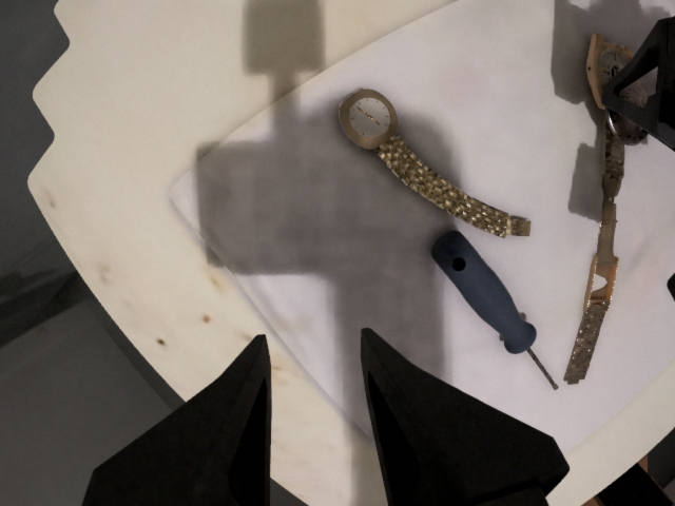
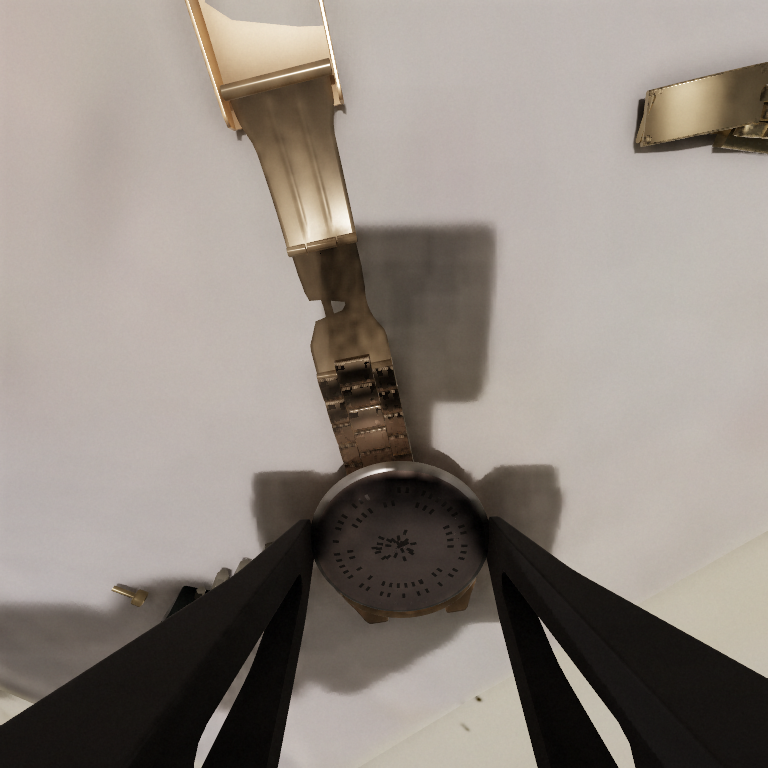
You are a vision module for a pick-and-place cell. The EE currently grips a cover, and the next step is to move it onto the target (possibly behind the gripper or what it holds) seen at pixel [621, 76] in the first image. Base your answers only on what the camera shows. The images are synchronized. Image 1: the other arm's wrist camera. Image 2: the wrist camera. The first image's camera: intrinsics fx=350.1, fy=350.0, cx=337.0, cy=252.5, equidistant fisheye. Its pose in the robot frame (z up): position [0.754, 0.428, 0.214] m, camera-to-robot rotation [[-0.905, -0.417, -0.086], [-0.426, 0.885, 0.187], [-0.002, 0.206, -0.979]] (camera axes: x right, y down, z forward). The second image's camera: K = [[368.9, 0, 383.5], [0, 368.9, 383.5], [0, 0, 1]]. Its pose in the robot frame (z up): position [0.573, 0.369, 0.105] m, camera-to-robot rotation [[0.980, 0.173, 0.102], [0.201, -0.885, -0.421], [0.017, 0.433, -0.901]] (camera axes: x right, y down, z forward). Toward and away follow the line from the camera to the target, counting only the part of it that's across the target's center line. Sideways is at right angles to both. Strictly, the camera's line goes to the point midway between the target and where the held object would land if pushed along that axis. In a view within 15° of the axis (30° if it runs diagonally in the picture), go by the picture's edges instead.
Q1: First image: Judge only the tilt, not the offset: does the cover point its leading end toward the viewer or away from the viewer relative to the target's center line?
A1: away
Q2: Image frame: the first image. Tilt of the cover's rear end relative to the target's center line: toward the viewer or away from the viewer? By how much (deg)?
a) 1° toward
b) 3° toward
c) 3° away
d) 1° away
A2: b
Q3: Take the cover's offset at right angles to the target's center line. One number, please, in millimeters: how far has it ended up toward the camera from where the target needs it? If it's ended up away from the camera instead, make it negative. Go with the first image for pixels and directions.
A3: +13.7 mm
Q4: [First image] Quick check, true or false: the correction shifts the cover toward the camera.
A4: False
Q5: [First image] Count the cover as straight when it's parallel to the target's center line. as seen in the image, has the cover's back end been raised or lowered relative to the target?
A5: it's been lowered.
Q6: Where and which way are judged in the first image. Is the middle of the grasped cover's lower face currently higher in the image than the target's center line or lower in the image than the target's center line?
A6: lower
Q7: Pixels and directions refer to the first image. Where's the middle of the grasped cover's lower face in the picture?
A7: (629, 109)
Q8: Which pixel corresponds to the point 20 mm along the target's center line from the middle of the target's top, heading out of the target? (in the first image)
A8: (638, 71)
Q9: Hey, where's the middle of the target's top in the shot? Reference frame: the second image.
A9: (403, 573)
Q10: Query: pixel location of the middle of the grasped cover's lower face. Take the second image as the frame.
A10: (399, 539)
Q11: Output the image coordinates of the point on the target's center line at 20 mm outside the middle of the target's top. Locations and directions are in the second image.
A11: (407, 632)
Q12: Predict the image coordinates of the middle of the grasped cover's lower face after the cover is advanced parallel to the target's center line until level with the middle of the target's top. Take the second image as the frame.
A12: (397, 514)
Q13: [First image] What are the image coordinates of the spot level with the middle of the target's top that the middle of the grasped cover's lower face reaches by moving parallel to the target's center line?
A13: (620, 110)
